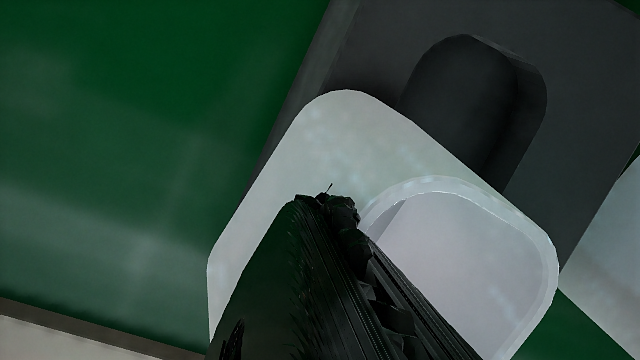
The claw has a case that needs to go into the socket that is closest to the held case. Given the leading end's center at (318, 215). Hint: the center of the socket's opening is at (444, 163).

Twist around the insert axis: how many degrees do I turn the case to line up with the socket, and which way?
8°, counterclockwise

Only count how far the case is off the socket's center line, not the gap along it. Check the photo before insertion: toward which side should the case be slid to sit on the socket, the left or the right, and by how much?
The right, 24.1 mm

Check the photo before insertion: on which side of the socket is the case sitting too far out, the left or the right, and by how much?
The left, 24.1 mm

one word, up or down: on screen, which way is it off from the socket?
down

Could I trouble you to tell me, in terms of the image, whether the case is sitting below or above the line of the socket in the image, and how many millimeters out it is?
Below, 6.8 mm

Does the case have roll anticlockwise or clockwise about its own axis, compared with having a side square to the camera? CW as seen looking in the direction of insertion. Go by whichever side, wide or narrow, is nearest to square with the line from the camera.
Anticlockwise

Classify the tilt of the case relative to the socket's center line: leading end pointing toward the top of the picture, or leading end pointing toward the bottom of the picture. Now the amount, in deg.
Up, 1 degree

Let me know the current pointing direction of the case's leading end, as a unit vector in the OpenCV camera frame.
[-0.19, -0.35, 0.92]

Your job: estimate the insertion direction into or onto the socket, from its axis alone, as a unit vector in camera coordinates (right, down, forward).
[-0.18, -0.33, 0.92]

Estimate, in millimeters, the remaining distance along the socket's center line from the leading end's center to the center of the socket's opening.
4.0 mm

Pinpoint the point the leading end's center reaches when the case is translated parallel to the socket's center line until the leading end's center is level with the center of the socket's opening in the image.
(314, 206)
